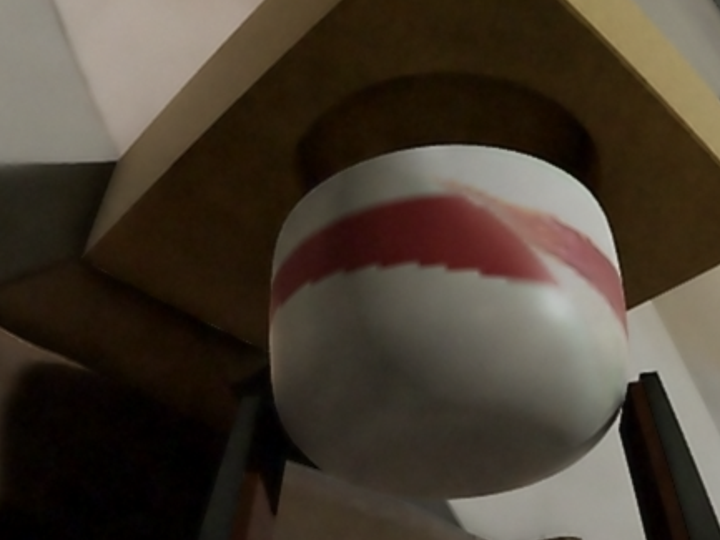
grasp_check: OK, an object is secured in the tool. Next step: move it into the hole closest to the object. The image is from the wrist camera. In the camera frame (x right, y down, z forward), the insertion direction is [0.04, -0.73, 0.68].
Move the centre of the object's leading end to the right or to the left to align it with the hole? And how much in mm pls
1 mm right
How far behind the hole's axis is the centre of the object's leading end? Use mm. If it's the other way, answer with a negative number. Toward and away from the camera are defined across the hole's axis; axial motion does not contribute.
1
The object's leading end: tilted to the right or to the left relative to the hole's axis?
left
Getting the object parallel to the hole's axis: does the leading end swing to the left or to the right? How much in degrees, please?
3 degrees right
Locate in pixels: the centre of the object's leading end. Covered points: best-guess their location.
x=443, y=262
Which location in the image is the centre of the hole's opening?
x=445, y=194
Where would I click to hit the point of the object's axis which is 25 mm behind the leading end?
x=450, y=357
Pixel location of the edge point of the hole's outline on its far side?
x=445, y=283
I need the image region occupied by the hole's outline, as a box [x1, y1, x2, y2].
[288, 71, 600, 283]
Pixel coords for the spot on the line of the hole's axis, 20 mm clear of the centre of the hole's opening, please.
x=445, y=258
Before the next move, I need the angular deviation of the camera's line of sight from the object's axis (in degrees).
54
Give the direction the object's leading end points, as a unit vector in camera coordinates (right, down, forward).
[-0.01, -0.72, 0.69]
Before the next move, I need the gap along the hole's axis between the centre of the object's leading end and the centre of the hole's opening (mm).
21
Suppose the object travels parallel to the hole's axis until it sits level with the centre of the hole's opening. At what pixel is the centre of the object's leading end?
x=443, y=195
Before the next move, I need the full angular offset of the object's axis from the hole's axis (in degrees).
3
